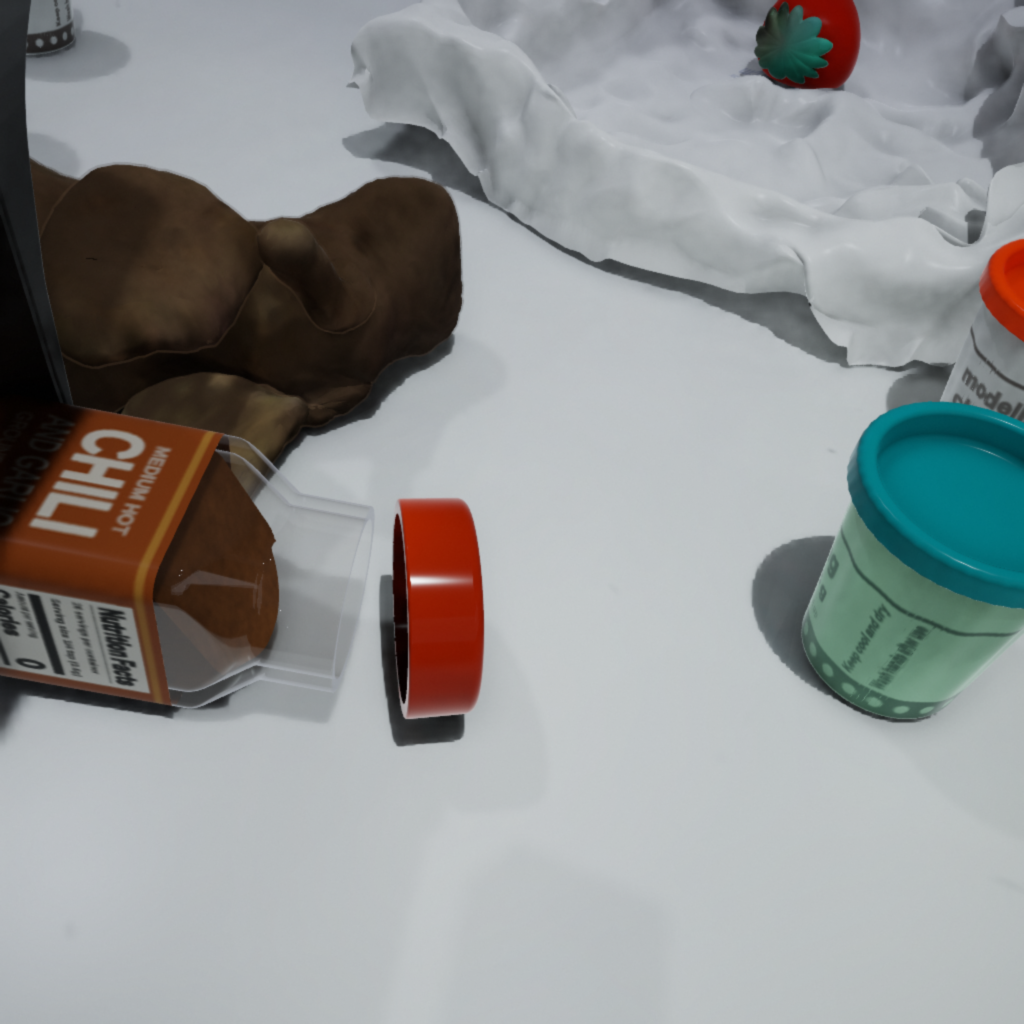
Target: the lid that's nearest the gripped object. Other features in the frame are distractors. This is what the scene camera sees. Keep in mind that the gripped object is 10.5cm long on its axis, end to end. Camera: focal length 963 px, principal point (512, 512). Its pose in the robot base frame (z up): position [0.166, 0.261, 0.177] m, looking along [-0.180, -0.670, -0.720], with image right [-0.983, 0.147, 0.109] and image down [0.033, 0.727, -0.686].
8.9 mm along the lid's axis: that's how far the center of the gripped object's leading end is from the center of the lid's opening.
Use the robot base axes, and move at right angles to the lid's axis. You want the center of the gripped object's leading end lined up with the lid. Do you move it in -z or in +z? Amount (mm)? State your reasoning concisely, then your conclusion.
Move down in the image ≈ 2.2 mm, along [0.00, 0.79, -0.61]
Move away from the camera ≈ -1.1 mm, along [0.00, -0.61, -0.79]
z: 2.2 × -0.61 + -1.1 × -0.79 = -0.5 mm
Answer: -z, 0.5 mm

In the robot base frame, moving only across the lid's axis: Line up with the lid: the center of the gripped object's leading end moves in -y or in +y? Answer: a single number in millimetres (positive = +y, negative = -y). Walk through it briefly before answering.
Move down in the image ≈ 2.2 mm, along [0.00, 0.79, -0.61]
Move away from the camera ≈ -1.1 mm, along [0.00, -0.61, -0.79]
y: 2.2 × 0.79 + -1.1 × -0.61 = 2.4 mm
Answer: +2.4

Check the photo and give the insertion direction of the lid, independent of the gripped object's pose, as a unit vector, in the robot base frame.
[-1.00, 0.00, 0.00]

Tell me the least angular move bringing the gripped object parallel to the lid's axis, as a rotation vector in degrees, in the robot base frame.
[0, 3, 15]

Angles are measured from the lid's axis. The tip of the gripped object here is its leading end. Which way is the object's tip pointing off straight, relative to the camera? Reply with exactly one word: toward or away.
toward

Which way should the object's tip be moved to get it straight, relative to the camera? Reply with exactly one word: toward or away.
away

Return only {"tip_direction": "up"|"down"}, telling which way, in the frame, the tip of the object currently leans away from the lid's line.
{"tip_direction": "down"}

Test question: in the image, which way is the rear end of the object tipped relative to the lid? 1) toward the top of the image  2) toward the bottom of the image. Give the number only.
1

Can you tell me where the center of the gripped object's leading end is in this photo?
(355, 598)

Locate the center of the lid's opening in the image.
(400, 607)

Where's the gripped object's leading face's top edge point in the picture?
(374, 505)

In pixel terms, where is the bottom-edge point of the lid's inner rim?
(404, 705)

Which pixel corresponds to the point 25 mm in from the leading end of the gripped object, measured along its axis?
(231, 576)

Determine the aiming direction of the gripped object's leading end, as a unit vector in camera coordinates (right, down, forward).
[0.98, 0.18, 0.04]

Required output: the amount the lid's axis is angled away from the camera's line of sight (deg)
87°

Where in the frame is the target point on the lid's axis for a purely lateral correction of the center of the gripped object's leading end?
(356, 610)

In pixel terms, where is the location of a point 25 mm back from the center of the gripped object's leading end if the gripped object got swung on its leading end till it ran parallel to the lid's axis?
(225, 605)

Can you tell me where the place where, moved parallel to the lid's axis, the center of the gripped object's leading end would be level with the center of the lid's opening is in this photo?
(400, 596)

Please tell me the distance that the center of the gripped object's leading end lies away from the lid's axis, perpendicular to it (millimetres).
2.5 mm
